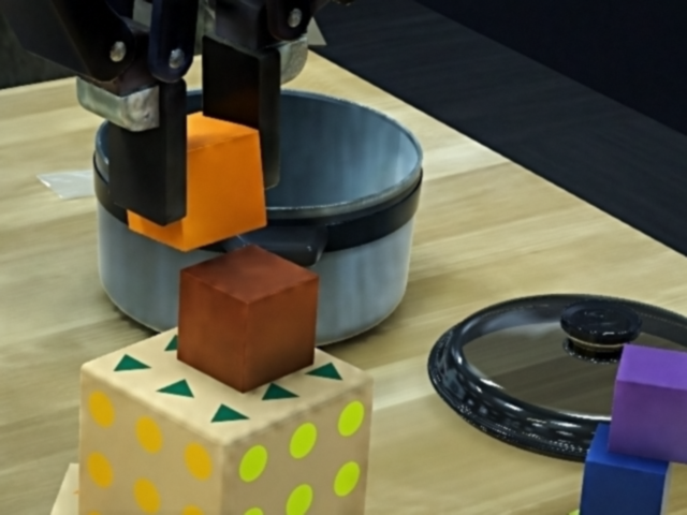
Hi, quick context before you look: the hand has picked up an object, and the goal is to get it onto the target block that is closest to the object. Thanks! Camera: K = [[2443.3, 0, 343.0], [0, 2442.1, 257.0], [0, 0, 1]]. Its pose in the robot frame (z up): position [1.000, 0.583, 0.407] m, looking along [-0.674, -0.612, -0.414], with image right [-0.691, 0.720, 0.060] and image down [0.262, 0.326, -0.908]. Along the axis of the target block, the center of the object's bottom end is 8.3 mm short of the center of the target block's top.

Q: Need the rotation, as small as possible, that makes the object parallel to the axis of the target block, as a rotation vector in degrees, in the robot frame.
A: [-8, -2, 0]
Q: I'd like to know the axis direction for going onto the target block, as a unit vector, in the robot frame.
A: [0.00, 0.00, -1.00]
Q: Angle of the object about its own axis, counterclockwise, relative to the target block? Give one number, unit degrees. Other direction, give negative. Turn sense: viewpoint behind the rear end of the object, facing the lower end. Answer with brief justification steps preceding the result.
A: Across its lower end, its midline runs from [156, 240] to [238, 215]
Matched to the target block, that would run from [160, 242] to [234, 213]
So it's rolled about 8° clockwise
Final answer: -8
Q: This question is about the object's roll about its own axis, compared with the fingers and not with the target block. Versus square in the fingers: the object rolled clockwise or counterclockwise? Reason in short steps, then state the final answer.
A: Across its lower end, its midline runs from [156, 240] to [238, 215]
Square in the fingers, that would run from [159, 242] to [234, 213]
So it's rolled about 7° clockwise
Final answer: clockwise
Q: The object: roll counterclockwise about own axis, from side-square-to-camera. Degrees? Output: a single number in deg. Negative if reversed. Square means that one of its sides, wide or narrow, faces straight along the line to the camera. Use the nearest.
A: 33
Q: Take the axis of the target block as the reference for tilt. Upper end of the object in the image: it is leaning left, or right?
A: left
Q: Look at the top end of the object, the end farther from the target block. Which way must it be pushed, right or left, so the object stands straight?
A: Right
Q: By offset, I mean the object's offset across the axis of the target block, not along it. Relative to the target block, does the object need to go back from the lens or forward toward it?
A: Forward toward the lens, 7.1 mm.
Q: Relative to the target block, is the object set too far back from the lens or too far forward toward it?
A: Too far back from the lens, 7.1 mm.
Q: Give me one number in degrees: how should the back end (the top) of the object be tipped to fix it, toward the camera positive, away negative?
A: +5°
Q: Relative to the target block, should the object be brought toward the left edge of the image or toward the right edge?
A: It should be brought toward the right edge.
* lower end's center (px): [197, 227]
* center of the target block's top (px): [249, 271]
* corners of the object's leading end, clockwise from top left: [128, 229], [210, 204], [267, 226], [184, 252]
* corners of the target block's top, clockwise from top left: [178, 269], [252, 242], [321, 274], [247, 302]
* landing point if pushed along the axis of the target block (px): [196, 257]
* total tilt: 9 deg
